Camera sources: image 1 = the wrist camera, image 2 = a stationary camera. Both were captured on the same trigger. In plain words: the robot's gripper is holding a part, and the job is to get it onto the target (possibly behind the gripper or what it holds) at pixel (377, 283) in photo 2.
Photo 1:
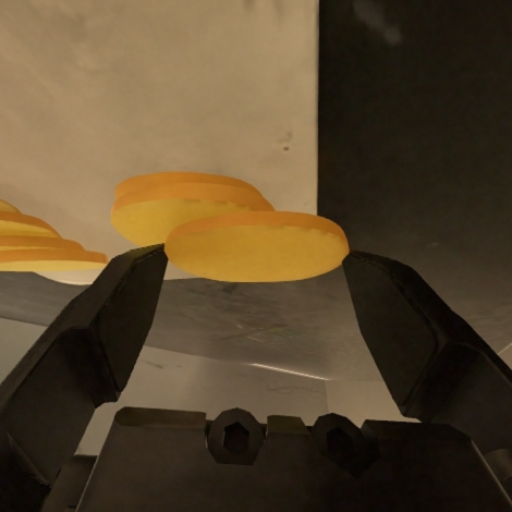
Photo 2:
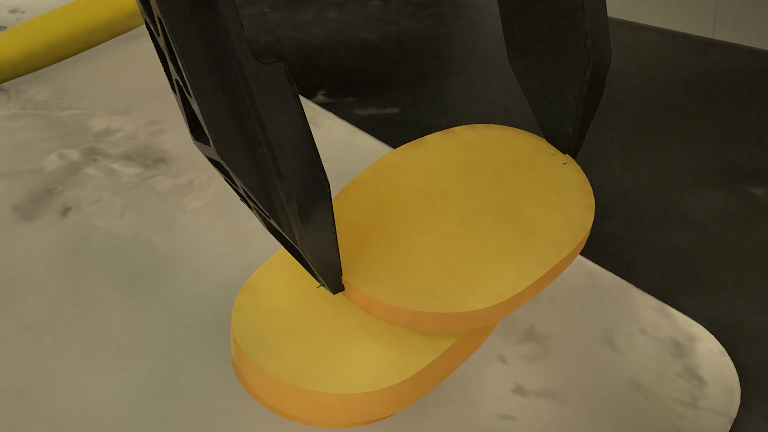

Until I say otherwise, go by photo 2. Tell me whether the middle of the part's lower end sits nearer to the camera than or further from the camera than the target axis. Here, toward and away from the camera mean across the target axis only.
Further
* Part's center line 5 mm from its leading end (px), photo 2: x=464, y=210
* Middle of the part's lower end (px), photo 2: x=461, y=224
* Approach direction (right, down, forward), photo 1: [0.04, -0.84, 0.54]
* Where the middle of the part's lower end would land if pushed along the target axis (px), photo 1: x=254, y=236

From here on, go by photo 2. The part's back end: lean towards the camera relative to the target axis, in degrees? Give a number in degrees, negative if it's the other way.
0

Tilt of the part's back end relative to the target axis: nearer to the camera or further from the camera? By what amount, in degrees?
0°
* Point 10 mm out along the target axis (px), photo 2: x=377, y=257

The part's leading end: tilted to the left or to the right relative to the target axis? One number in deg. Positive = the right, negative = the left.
-1
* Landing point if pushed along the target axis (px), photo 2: x=458, y=238
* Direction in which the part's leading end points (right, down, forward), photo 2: [-0.04, 0.67, 0.74]
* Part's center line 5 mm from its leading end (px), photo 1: x=254, y=258
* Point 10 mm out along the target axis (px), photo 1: x=192, y=255
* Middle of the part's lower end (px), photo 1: x=254, y=247
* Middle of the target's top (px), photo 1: x=195, y=234
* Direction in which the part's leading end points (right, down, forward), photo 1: [0.03, -0.84, 0.54]

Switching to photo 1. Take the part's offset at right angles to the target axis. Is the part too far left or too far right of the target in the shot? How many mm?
Right, 25.3 mm

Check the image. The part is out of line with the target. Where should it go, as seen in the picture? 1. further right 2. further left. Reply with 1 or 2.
2

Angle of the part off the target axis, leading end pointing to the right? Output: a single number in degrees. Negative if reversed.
-1
